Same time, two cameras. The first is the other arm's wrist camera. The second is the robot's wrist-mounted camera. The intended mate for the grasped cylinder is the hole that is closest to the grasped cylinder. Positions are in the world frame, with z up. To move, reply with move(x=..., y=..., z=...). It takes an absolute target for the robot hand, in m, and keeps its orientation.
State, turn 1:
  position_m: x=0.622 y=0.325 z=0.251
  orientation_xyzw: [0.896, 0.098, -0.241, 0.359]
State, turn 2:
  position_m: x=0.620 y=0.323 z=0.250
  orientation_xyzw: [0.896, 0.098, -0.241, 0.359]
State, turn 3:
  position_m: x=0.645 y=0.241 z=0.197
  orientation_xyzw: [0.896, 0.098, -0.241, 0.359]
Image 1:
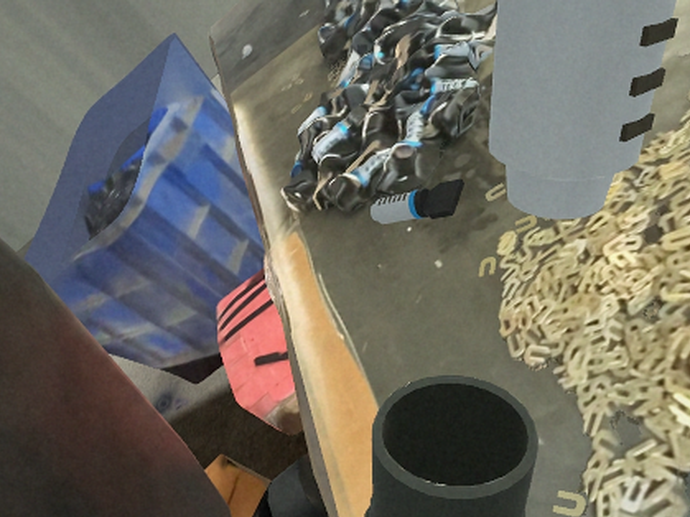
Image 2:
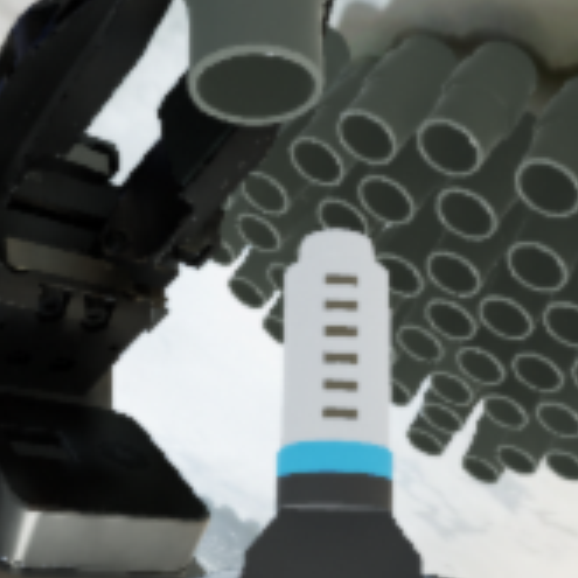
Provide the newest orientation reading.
[0.896, 0.098, -0.241, 0.359]
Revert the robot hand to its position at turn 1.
move(x=0.622, y=0.325, z=0.251)
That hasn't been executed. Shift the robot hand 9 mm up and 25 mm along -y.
move(x=0.645, y=0.216, z=0.206)
